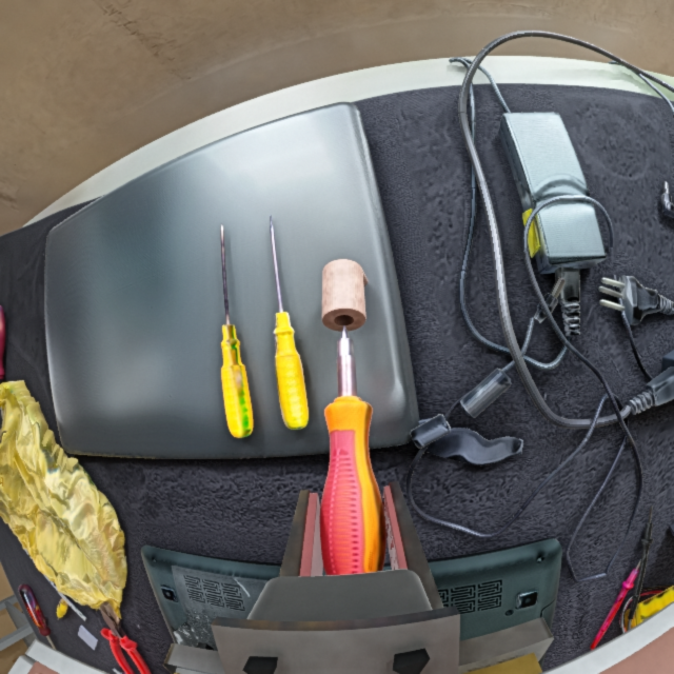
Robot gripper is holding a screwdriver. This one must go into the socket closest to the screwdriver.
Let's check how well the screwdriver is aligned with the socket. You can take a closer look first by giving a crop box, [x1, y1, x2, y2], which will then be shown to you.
[280, 280, 400, 400]
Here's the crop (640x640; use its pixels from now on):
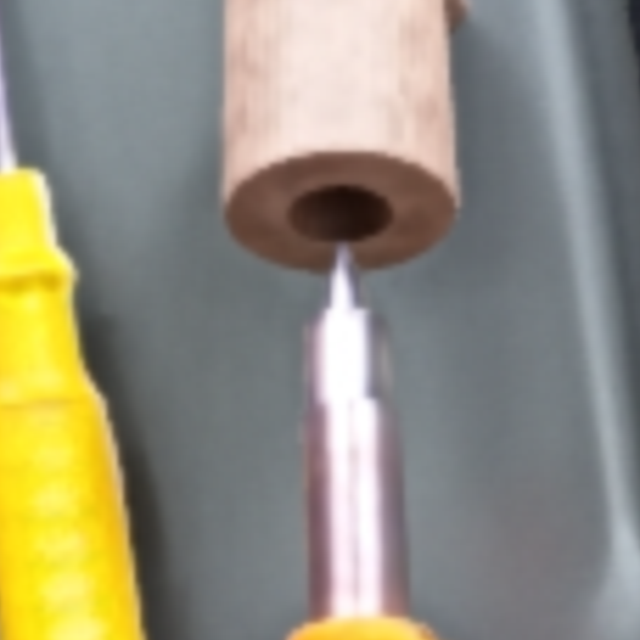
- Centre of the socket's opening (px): (340, 215)
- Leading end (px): (342, 246)
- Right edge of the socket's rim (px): (394, 213)
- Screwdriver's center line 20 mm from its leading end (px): (353, 461)
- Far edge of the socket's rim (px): (341, 243)
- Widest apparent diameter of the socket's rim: 107 px
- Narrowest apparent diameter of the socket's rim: 57 px
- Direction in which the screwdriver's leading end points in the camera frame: [-0.03, -0.88, 0.48]
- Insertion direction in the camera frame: [-0.01, -0.87, 0.49]
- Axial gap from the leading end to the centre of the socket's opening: 5.5 mm
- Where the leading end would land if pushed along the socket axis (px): (341, 191)
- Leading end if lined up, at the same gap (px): (342, 269)
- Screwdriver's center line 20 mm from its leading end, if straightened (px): (348, 460)
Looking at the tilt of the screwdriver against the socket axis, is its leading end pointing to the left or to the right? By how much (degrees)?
1° left
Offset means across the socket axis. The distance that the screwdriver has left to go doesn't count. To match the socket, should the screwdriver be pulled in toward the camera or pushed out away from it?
Pushed out
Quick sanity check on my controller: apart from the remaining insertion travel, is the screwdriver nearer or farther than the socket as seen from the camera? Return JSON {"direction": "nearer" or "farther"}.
{"direction": "nearer"}
